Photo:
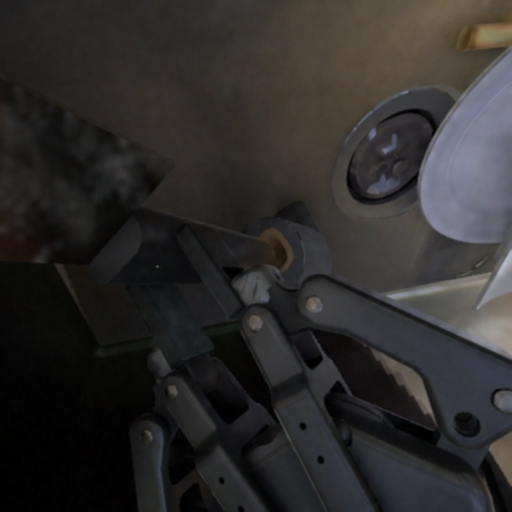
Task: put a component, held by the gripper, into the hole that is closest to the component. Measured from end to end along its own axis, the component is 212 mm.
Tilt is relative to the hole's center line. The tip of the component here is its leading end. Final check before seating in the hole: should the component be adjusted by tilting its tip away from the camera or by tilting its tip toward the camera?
It should be adjusted by tilting its tip 9° toward the camera.
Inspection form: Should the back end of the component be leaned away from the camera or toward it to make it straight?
The back end should be leaned 9° away from the camera.
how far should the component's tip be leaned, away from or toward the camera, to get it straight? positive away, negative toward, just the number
-9°
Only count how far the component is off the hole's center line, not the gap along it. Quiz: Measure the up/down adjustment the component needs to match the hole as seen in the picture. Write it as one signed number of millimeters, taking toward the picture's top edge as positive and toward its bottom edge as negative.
+1.8 mm
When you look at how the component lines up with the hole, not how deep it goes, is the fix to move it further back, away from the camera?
No
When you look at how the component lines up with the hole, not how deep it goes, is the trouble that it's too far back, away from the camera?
Yes
